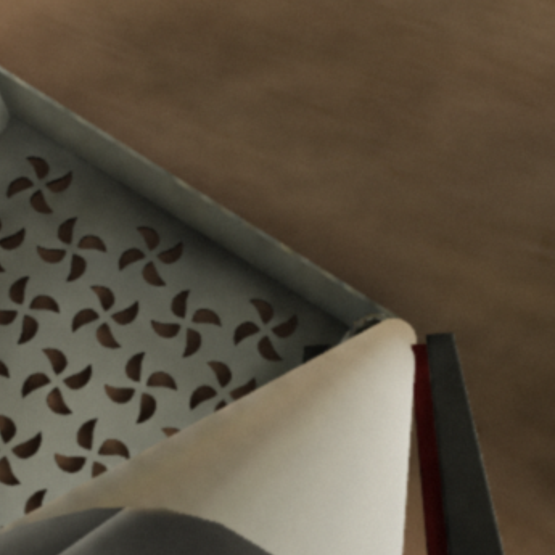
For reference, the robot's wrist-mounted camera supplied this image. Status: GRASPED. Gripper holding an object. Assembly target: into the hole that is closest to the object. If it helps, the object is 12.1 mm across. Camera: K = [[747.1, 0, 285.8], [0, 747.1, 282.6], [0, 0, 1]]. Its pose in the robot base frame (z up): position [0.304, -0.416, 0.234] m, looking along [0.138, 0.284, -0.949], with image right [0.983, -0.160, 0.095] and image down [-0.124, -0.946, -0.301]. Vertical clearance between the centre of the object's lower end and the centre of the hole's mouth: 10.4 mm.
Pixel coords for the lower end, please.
[393, 340]

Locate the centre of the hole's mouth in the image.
[376, 339]

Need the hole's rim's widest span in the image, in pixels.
43 px

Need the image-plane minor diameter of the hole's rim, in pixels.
40 px

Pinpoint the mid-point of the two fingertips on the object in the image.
[384, 387]

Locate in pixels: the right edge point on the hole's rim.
[397, 340]

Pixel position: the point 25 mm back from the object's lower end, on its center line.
[390, 345]

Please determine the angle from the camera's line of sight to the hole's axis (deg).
18.1°

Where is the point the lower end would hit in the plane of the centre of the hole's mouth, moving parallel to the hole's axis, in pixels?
[385, 348]

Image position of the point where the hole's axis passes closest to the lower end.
[384, 330]

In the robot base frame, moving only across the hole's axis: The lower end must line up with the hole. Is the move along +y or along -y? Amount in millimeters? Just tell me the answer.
+y, 3.0 mm

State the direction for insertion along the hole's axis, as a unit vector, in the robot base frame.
[0.00, 0.00, -1.00]

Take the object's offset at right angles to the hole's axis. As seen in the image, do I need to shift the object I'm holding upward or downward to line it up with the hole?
upward

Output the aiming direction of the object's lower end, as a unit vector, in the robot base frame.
[0.30, 0.23, -0.92]

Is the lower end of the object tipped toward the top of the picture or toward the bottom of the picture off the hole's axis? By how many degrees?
Up, 15.9°

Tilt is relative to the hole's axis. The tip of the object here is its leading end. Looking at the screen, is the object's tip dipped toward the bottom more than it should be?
No

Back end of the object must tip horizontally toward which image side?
Right

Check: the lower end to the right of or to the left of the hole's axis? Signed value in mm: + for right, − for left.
2.5

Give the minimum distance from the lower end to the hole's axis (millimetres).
3.6 mm
